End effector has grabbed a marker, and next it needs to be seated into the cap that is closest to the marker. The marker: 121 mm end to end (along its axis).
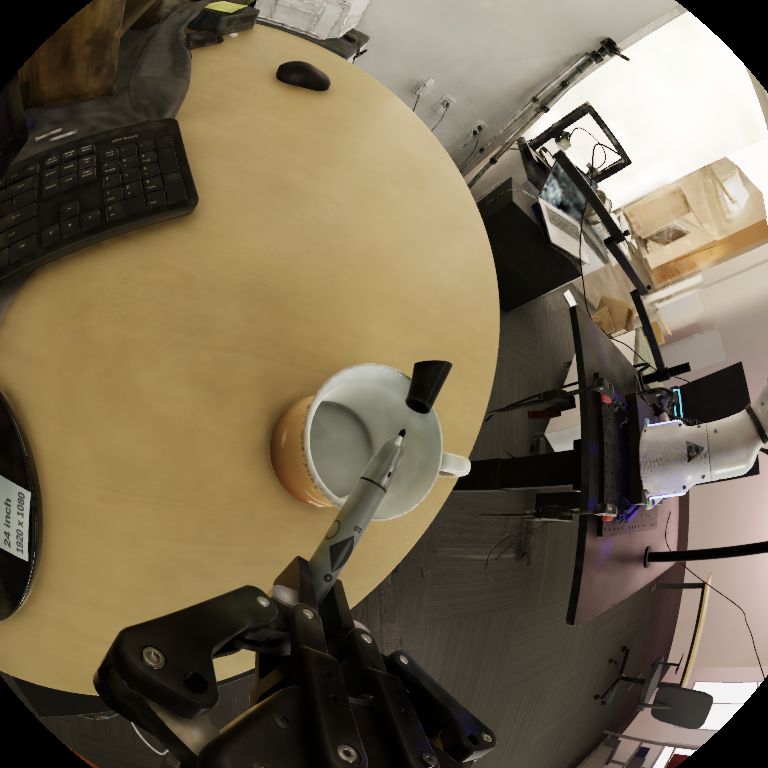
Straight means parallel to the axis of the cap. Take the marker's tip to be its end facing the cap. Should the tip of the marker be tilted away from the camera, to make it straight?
No

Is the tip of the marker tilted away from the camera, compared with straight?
Yes

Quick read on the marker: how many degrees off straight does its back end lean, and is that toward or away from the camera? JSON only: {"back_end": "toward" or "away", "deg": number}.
{"back_end": "toward", "deg": 2}

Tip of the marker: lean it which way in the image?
Left

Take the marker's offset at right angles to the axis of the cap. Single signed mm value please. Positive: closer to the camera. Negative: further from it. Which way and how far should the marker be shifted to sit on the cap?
-9.5

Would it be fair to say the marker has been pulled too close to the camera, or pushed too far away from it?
pulled
